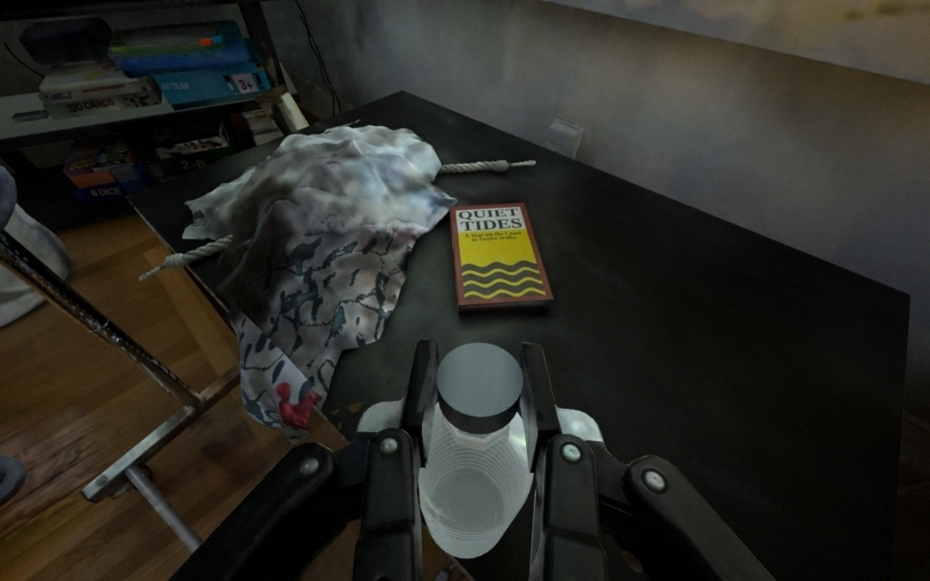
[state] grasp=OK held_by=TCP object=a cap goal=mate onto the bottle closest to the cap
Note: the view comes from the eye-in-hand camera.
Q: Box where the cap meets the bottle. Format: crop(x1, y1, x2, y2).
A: crop(410, 340, 570, 500)
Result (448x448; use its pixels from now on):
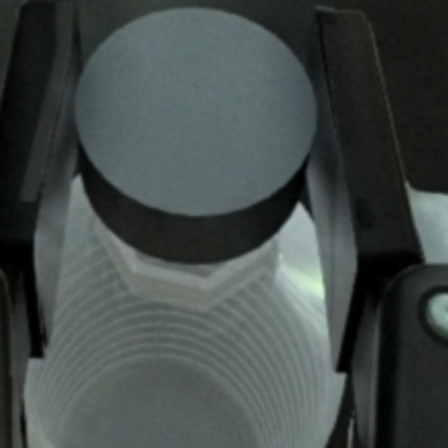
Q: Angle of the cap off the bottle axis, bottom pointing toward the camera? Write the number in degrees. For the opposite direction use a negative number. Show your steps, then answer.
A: If it were straight, the cap would be seen about 25° from end-on
It's seen about 31° from end-on
Its rear end leans 31 - 25 = 6° away from the camera, so its bottom points toward the camera
Final answer: 6
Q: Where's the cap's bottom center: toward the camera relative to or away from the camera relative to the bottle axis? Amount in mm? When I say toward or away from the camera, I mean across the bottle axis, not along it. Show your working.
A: Bottom at x=192, y=155, bottle at x=189, y=193
Gap along the axis ≈ 3.3 mm
Pushed straight on, it lands at x=191, y=166
Its miss has a component of 27.4 px away from the camera
Scale that way ≈ 7.29 px/mm
Offset = 27.4 / 7.29 = 3.8 mm
Final answer: 3.8 mm away
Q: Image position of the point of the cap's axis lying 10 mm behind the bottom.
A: x=194, y=111
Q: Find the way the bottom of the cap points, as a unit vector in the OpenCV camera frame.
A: [0.00, 0.73, 0.68]
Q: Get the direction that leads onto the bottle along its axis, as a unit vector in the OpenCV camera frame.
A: [-0.02, 0.65, 0.76]
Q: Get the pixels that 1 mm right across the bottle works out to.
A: 7.7
